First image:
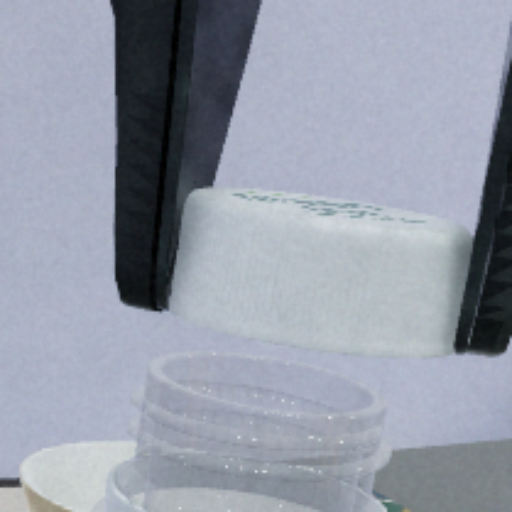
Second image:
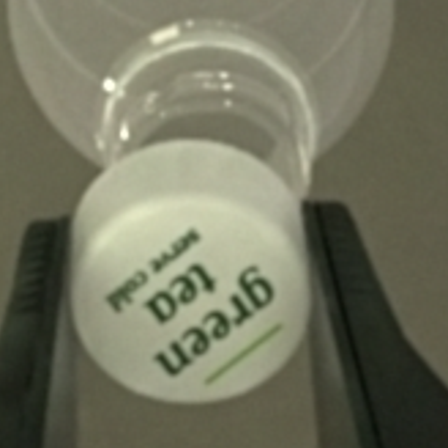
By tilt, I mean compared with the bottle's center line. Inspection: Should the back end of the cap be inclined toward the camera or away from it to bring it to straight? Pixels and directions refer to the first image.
The back end should be inclined 2.6° toward the camera.
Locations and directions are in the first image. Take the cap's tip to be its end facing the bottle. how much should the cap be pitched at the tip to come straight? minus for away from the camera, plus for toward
-2.6°
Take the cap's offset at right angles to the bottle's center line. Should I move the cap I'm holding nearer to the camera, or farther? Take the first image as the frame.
I should move it nearer.
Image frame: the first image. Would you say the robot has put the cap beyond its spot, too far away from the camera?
Yes
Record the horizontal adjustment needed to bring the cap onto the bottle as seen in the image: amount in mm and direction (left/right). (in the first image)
4 mm left
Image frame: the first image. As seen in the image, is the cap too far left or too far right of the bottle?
Too far right
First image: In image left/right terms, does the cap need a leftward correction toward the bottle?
Yes
